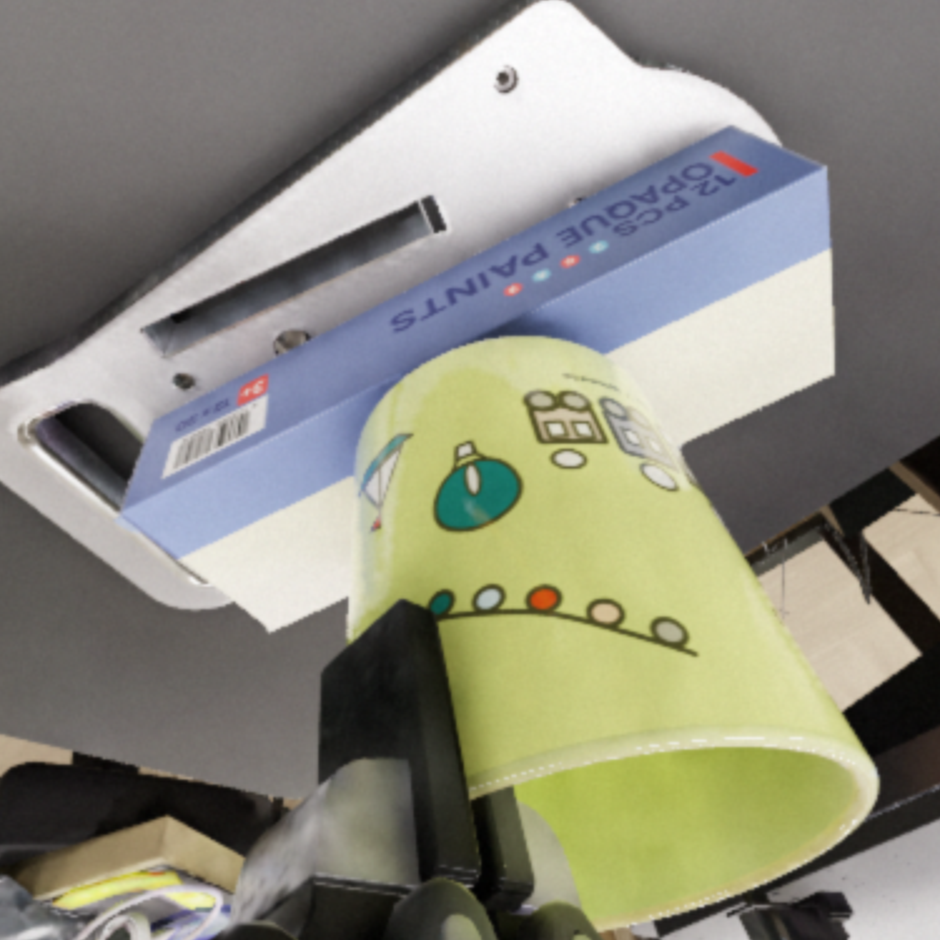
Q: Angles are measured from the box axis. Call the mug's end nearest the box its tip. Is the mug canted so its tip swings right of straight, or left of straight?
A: Right
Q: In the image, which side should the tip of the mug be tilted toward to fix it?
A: Left
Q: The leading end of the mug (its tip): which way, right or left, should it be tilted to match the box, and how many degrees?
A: Left, 4°
